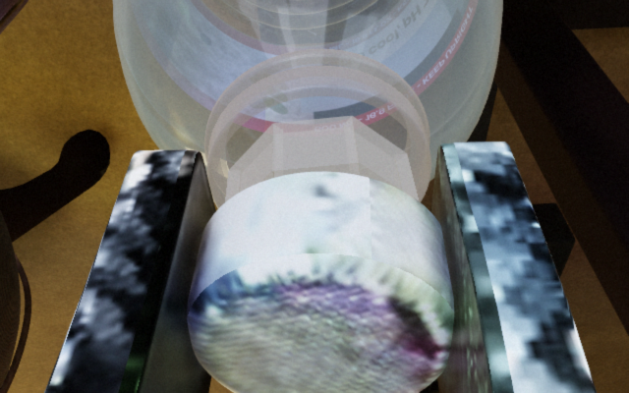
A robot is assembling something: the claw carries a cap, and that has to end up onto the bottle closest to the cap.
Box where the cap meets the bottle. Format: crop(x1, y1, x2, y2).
crop(130, 13, 510, 393)
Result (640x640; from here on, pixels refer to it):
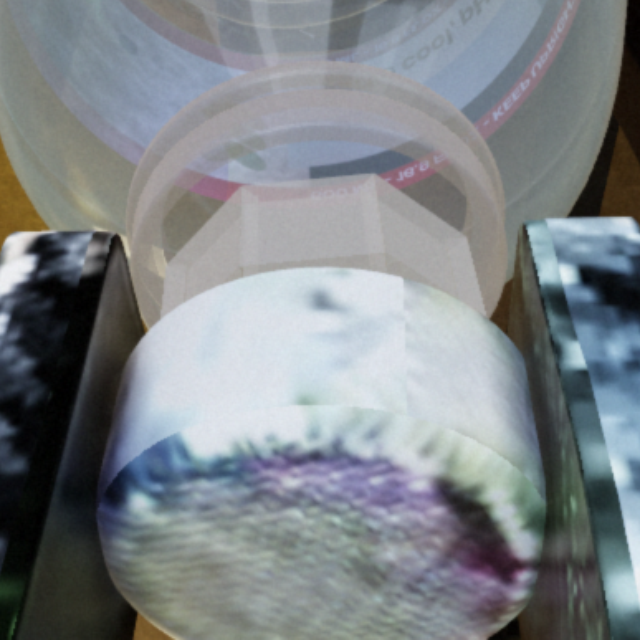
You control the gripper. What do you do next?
Swing the cap's back end 4.2 degrees right, pivoting on its leading end. Move the cap 2.6 mm to the near side. Then guide it straight on.
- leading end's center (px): (326, 425)
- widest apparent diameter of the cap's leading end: 423 px
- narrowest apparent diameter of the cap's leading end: 280 px
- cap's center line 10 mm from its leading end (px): (323, 560)
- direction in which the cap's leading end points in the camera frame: [0.03, -0.67, 0.74]
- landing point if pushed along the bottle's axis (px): (325, 405)
